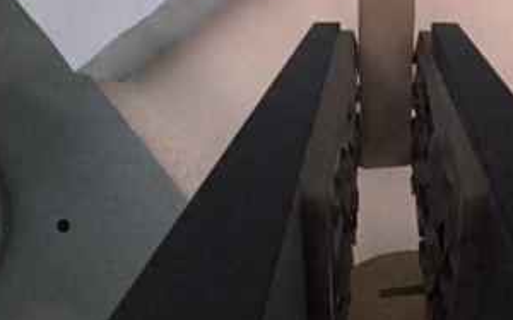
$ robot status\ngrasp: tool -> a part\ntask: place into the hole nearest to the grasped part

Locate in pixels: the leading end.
(385, 167)
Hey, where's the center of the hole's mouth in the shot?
(402, 291)
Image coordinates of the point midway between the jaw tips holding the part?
(385, 103)
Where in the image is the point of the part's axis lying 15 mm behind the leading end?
(386, 79)
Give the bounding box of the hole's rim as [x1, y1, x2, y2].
[377, 284, 428, 298]
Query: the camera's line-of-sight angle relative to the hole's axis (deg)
53
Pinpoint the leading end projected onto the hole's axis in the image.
(386, 168)
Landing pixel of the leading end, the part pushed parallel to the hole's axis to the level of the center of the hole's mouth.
(401, 289)
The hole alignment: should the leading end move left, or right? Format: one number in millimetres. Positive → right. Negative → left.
0.2
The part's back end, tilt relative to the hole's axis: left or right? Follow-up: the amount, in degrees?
7° right
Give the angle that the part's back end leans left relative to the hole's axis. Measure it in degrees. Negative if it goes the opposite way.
-7
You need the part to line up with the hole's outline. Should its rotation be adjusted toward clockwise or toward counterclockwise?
It should be adjusted toward clockwise.
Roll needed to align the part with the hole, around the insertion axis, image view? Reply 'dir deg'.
cw 8
